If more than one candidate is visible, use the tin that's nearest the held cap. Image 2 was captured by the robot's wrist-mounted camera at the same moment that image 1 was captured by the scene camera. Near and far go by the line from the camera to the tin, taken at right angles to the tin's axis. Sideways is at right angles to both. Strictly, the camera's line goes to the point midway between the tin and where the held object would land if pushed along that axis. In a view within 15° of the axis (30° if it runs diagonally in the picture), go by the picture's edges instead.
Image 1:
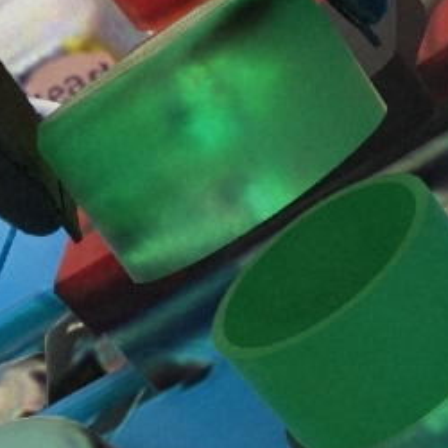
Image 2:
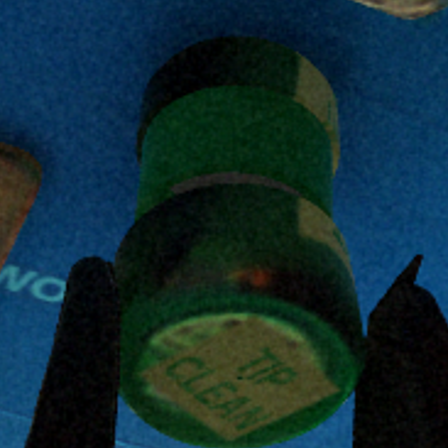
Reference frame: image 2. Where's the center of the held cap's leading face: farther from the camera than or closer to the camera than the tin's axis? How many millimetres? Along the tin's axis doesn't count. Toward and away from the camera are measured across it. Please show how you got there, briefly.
Image 2: leading end at (231, 276), tin at (233, 232)
Image 1: leading end at (258, 191), tin at (317, 262)
Let g be the gap along the axis, d the offset away from image 2's camera, and s the offset to the right in image 2
s ≈ 0.0 mm
In image 2 it looks 5.5 mm out along the axis: 0.77 g + 0.63 d = 5.5
In image 1 it looks 9.0 mm out along the axis: 0.92 g - 0.39 d + 0.02 s = 9.0
Solving: g = 8.9 mm, d = -2.1 mm
=> closer, 2.1 mm
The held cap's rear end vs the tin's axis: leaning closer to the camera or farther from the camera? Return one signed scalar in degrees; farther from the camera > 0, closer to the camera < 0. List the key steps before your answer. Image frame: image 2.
If it were straight, the held cap would be seen about 53° from end-on
It's seen about 43° from end-on
Its rear end leans 53 - 43 = 10° closer to the camera, so its leading end points farther from the camera
=> -10
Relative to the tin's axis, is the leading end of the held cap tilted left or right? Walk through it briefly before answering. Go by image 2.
Leading end at (231, 276)
10 mm back along its center line: (236, 333)
If it were straight, that would be at (228, 343)
The difference has a component of 7.0 px right
At about 8.35 px/mm, that's 7.0 / 8.35 = 0.8 mm
Its rear end leans asin(0.8 / 10) = 5° that way, so its leading end points left
=> left
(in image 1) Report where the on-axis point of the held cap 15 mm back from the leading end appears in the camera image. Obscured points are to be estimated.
(167, 60)
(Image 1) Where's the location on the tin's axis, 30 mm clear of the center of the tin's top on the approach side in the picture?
(121, 21)
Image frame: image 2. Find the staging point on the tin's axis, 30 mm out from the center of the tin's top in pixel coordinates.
(224, 433)
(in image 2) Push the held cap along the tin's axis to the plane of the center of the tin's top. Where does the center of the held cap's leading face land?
(234, 222)
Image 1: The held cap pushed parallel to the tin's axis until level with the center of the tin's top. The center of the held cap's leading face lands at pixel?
(311, 256)
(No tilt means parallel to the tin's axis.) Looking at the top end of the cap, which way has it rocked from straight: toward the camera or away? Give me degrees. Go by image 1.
Away from the camera, 10°
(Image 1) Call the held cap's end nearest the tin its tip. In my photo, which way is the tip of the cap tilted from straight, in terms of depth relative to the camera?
Toward the camera
